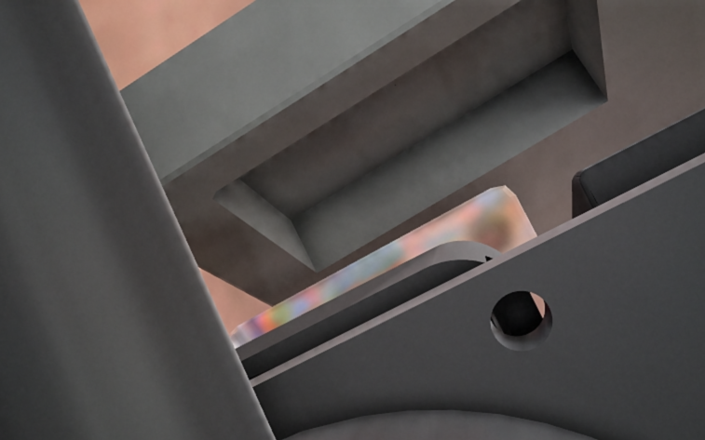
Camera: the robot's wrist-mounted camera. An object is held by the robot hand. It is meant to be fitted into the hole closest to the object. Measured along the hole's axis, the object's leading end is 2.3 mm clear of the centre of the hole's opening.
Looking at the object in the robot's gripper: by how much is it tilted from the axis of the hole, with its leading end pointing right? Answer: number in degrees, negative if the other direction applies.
+1

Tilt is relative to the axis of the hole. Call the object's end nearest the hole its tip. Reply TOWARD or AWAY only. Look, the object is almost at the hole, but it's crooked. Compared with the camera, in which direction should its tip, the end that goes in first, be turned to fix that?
AWAY

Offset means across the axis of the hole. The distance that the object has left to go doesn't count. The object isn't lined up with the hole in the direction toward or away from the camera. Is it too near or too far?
Too far

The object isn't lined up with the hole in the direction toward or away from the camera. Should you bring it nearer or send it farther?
Nearer

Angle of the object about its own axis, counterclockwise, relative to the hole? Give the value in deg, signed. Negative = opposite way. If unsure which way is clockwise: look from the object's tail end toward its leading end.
-1
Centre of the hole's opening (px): (429, 143)
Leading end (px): (385, 278)
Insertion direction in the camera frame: [-0.42, -0.84, 0.35]
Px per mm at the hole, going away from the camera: 3.0
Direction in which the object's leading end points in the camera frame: [-0.42, -0.87, 0.26]
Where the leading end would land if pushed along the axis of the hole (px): (379, 268)
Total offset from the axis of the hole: 39.3 mm
